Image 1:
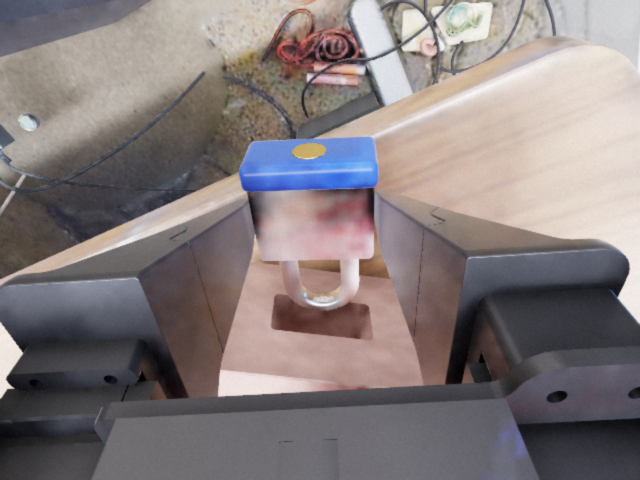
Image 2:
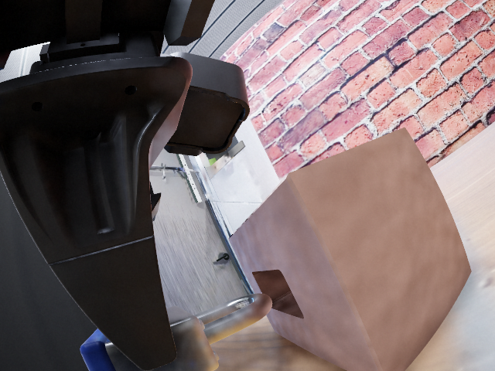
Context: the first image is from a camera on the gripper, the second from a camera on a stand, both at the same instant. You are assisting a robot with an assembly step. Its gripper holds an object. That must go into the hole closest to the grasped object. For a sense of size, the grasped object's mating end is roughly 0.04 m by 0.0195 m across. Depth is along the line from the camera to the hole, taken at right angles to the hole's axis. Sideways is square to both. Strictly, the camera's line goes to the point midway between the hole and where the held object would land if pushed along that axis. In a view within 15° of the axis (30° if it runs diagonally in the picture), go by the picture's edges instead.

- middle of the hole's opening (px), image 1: [322, 316]
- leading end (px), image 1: [323, 308]
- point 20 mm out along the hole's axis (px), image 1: [330, 279]
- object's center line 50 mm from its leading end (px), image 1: [314, 206]
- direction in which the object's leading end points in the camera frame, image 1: [0.07, 0.79, 0.61]
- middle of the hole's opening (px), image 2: [273, 292]
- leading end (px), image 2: [266, 297]
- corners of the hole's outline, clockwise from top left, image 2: [251, 271], [280, 269], [305, 319], [269, 307]
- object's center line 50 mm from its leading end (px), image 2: [152, 345]
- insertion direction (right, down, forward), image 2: [0.87, -0.34, 0.35]
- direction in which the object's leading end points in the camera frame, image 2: [0.83, -0.19, 0.52]
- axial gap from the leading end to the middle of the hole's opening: 4.0 mm
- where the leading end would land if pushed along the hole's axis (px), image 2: [274, 293]
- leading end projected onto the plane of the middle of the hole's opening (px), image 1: [321, 315]
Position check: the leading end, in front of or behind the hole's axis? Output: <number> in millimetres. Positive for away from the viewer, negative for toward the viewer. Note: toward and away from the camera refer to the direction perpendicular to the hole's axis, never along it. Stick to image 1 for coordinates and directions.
+0.5
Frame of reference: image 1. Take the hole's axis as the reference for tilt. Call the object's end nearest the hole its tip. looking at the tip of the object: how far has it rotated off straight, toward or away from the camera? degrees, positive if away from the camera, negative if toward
+6°
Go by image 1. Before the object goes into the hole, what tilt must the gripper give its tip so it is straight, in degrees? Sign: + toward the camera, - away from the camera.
+6°
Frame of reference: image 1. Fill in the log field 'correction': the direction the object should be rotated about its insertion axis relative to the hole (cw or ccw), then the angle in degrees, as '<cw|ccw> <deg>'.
ccw 2
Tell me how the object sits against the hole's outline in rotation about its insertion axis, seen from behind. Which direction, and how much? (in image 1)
Clockwise, 2 degrees
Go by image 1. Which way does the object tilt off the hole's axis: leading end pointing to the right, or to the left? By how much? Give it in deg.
right, 12°
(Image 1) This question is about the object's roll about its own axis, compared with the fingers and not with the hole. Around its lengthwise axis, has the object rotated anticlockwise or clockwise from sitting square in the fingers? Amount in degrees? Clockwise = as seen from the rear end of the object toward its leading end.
clockwise, 4°
